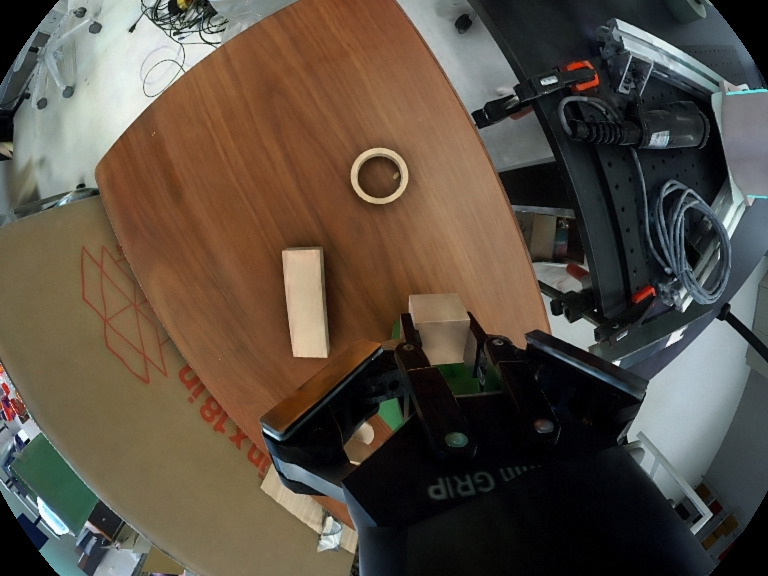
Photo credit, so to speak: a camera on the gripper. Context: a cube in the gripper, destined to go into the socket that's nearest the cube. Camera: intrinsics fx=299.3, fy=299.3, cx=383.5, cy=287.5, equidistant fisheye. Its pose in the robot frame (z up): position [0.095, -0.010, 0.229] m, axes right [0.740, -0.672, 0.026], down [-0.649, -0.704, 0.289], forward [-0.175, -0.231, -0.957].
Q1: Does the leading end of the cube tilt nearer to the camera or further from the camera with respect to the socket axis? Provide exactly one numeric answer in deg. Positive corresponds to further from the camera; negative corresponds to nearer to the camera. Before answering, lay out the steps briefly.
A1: If it were straight, the cube would be seen about 62° from end-on
It's seen about 52° from end-on
Its back end leans 62 - 52 = 10° nearer to the camera, so its leading end points further from the camera
=> 10
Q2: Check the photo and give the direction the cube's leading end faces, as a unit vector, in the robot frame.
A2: [-0.64, -0.75, -0.17]
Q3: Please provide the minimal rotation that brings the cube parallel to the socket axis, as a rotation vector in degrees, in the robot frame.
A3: [-7, 6, -1]
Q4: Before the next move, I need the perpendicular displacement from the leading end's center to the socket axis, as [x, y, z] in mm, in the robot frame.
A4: [1.2, -1.1, -7.7]
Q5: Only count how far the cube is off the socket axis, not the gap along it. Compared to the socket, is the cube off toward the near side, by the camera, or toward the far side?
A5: Toward the near side, 7.9 mm.
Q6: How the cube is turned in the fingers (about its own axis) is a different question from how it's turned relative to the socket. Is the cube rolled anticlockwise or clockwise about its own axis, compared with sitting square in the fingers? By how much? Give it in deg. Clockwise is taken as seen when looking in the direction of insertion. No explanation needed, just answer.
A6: 0°
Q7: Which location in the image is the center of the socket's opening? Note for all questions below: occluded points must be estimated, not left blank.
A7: (433, 363)
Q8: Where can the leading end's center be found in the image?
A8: (434, 348)
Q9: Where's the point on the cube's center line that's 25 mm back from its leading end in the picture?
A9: (437, 311)
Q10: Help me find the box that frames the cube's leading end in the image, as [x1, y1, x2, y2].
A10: [407, 332, 463, 366]
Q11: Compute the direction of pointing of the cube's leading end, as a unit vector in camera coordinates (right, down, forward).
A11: [0.02, 0.89, 0.45]
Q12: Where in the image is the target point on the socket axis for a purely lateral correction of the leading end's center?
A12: (434, 342)
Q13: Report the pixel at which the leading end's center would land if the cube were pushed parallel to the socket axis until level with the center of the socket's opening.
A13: (432, 369)
